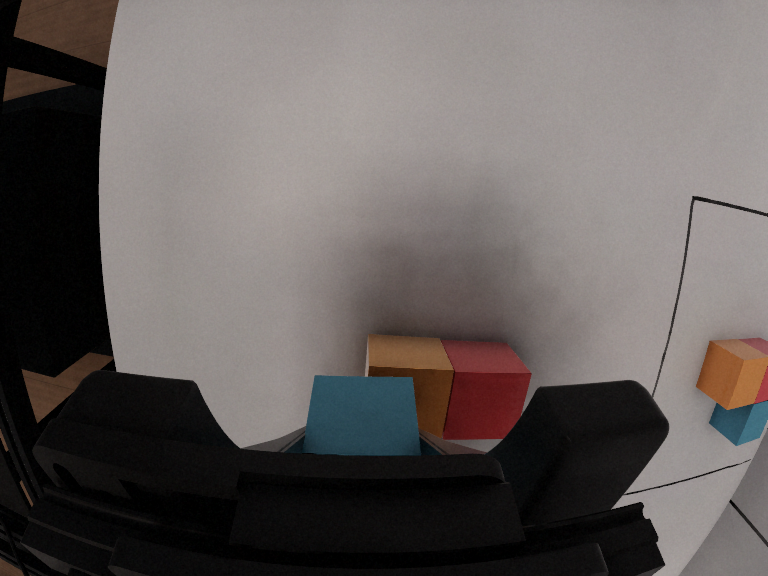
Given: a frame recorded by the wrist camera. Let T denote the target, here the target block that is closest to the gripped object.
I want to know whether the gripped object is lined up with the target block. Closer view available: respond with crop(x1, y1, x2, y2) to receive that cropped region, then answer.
crop(190, 260, 470, 540)
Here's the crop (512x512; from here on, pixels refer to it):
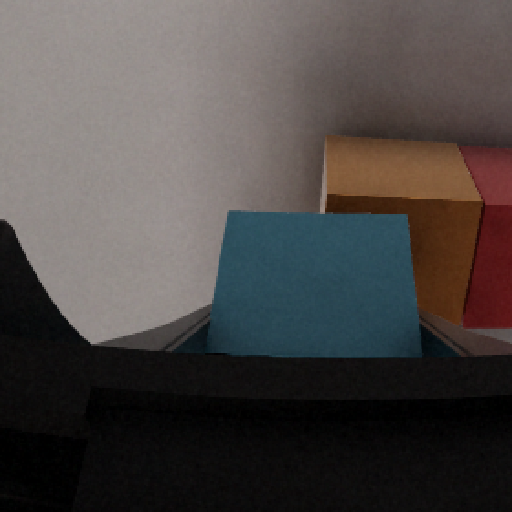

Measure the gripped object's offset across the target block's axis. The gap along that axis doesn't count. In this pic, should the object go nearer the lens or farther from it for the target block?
Farther

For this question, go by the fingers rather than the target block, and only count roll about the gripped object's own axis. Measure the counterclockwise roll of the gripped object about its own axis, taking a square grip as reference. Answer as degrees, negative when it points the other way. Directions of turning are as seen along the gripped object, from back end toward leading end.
+1

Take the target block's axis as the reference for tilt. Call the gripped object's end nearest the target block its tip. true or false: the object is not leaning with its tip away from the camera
true

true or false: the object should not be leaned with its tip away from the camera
false

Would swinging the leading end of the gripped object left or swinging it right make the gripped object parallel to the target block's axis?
left

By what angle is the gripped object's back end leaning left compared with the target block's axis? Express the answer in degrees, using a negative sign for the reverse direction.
+2

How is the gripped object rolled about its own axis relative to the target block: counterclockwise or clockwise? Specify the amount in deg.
4° counterclockwise

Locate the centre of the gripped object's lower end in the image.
[317, 273]

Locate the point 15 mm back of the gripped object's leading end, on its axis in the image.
[315, 321]

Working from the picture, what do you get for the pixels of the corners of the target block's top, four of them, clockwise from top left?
[326, 192], [484, 200], [460, 327], [315, 322]

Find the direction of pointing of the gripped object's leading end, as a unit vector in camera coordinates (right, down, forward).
[-0.02, -0.49, 0.87]

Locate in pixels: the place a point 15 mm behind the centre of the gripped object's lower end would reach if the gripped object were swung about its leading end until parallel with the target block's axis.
[316, 309]

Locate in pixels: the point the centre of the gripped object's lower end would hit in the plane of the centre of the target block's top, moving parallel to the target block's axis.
[317, 241]

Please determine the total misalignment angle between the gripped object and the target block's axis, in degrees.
14
